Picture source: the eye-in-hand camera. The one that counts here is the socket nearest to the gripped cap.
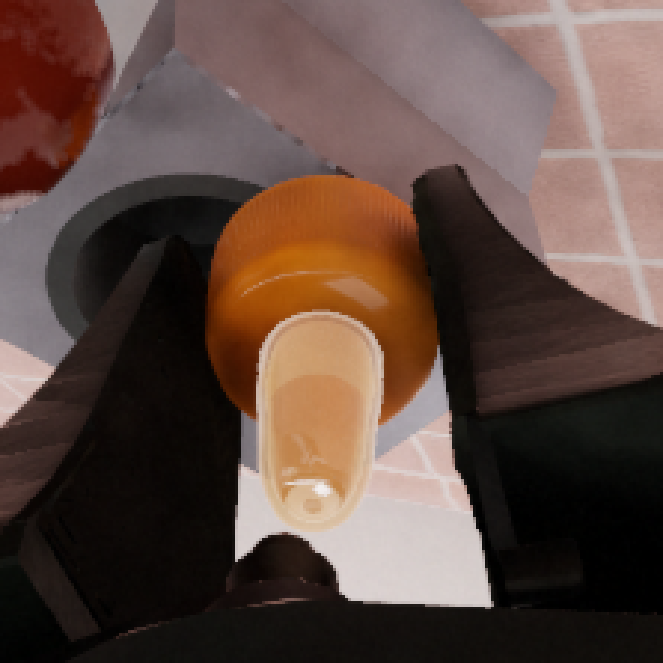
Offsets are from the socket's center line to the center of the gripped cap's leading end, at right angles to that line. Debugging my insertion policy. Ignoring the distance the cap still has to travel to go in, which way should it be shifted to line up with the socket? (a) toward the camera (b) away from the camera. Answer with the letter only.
b
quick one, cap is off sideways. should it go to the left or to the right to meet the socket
to the left
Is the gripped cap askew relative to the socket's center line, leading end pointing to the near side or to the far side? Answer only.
far side
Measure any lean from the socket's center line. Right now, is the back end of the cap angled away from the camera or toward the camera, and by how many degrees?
Toward the camera, 14 degrees
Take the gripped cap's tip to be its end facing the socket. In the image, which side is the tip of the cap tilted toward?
Right
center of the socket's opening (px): [193, 287]
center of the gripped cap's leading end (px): [325, 276]
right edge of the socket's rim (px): [313, 283]
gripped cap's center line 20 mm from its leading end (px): [324, 355]
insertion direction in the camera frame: [-0.04, -0.69, 0.72]
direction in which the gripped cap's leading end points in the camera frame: [0.03, -0.50, 0.87]
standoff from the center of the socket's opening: 9.4 mm
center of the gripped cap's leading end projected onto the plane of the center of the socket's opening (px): [321, 232]
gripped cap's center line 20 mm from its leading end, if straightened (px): [335, 384]
